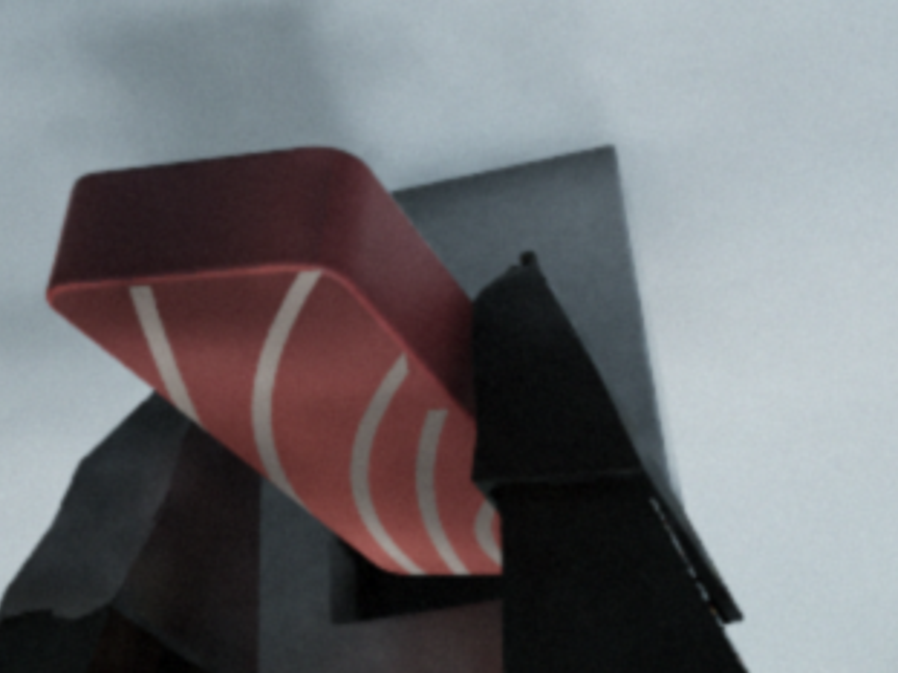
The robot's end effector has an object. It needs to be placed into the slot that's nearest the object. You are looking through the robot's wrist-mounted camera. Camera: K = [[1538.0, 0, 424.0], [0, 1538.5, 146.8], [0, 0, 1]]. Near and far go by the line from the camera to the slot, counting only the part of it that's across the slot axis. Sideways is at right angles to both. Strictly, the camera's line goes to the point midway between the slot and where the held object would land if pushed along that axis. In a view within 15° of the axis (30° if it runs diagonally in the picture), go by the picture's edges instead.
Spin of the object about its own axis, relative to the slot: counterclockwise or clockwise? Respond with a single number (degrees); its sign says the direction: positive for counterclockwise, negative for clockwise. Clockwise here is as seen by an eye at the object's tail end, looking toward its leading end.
-11
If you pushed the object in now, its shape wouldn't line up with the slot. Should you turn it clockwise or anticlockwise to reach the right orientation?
Turn it anticlockwise.
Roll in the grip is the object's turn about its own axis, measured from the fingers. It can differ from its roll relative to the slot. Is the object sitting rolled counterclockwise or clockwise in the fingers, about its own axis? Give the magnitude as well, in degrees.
10° clockwise
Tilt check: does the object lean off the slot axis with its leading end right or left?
Right
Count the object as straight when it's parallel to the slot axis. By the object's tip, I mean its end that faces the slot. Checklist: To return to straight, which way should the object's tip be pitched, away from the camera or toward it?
The tip should be pitched 3° toward the camera.
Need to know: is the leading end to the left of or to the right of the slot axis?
Right
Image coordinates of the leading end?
(499, 529)
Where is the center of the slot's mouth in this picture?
(443, 557)
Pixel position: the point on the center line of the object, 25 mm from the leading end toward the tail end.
(421, 451)
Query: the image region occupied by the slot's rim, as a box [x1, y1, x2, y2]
[329, 488, 566, 626]
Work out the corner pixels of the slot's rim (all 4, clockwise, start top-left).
(329, 527), (555, 488), (566, 588), (330, 626)
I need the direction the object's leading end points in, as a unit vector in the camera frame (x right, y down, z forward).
[0.36, 0.51, 0.78]
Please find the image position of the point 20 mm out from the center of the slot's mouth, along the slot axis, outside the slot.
(395, 480)
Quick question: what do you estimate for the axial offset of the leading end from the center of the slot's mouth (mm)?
4.6
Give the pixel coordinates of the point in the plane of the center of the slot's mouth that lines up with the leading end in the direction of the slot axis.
(508, 546)
